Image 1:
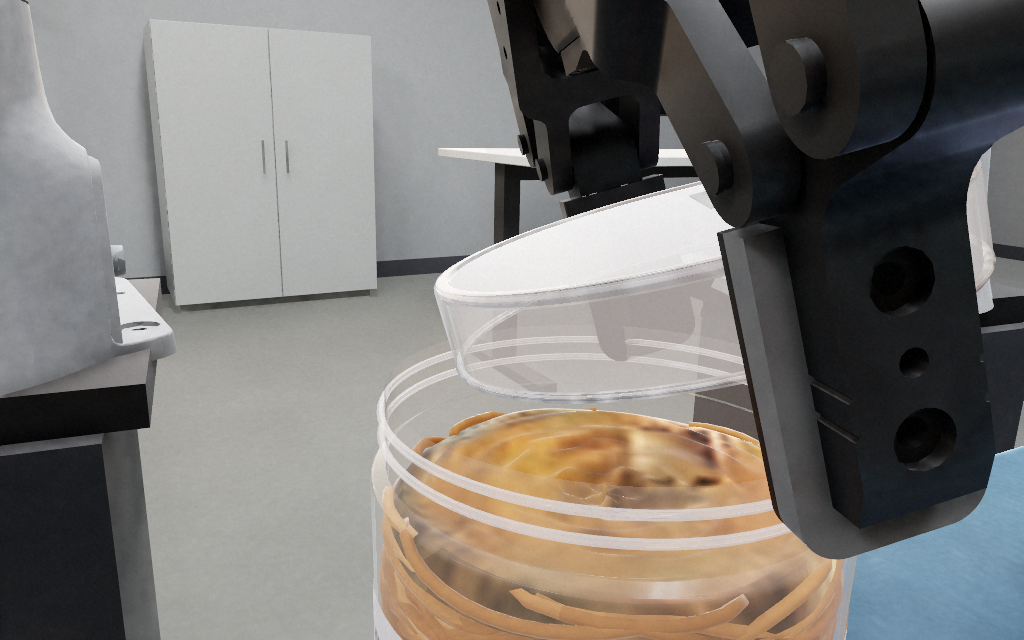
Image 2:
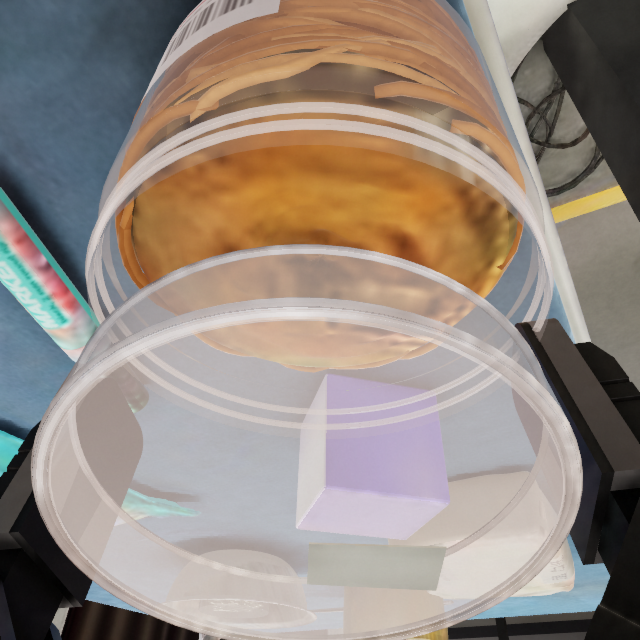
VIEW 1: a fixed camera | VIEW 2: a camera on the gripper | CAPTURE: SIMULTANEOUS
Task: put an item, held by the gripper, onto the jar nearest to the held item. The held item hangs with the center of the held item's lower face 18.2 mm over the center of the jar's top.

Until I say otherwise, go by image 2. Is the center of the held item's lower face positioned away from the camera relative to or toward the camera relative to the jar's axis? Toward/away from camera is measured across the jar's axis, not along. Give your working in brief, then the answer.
Image 2: leading end at [309, 454], jar at [318, 327]
Image 1: leading end at [699, 299], jar at [611, 398]
Let g be the gap along the axis, d the offset away from image 2's camera, and s the offset to the right in image 2
s ≈ -0.8 mm
In image 2 it looks 22.6 mm out along the axis: 0.79 g + 0.62 d = 22.6
In image 1 it looks 13.4 mm across the axis (right is positive): 1.0 d - 0.07 s = 13.4
Solving: g = 18.1 mm, d = 13.3 mm
=> Away
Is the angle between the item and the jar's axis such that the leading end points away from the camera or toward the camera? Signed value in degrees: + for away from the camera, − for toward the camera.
16
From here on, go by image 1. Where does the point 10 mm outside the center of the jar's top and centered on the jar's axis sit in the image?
[614, 342]
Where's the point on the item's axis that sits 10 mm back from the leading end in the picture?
[686, 241]
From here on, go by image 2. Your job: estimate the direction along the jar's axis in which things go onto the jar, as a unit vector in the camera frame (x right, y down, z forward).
[0.02, -0.78, 0.63]
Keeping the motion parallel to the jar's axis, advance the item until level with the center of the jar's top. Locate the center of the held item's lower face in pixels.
[312, 368]
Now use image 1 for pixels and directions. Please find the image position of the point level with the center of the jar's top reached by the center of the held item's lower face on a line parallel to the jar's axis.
[690, 403]
